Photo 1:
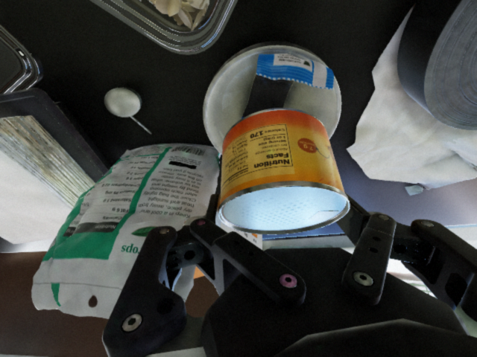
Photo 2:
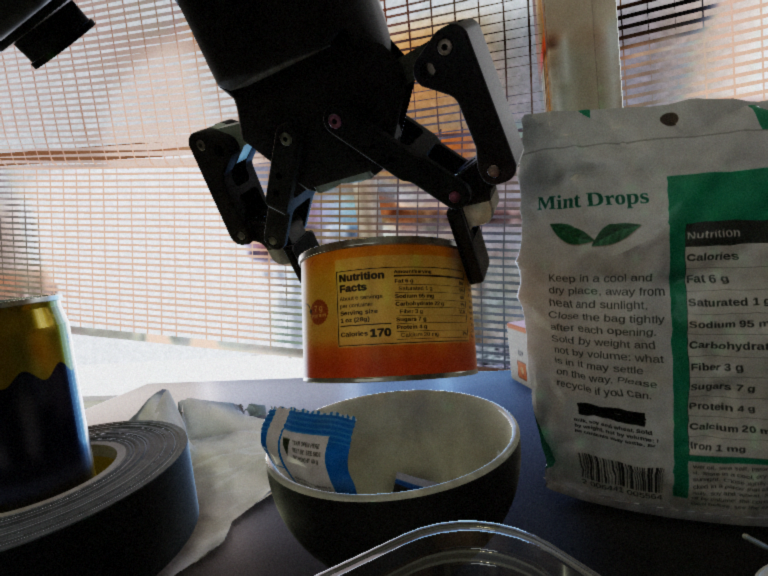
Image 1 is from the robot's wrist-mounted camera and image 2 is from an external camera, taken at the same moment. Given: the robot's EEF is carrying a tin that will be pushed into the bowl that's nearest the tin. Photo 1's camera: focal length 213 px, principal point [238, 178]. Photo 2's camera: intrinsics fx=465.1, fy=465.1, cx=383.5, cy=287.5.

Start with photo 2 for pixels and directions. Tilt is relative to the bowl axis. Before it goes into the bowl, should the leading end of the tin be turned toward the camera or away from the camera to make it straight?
away

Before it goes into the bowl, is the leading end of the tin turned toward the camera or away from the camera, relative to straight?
toward

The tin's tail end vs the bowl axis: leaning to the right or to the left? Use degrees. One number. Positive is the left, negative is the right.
-4

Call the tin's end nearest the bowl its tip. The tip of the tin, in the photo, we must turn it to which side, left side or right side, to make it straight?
right

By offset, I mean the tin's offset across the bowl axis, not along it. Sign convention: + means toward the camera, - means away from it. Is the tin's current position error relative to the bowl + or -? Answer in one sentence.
The error is -.

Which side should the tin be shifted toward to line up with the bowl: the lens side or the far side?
the lens side

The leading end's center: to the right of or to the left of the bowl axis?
right
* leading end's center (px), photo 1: [273, 148]
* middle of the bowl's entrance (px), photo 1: [269, 122]
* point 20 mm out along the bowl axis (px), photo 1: [270, 136]
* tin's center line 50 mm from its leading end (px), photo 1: [279, 203]
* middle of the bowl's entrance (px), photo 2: [391, 429]
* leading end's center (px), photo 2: [390, 376]
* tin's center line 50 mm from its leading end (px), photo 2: [385, 275]
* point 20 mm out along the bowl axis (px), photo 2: [386, 388]
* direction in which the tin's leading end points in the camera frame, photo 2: [0.05, 0.99, -0.14]
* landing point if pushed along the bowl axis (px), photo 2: [395, 420]
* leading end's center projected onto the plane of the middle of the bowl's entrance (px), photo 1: [271, 133]
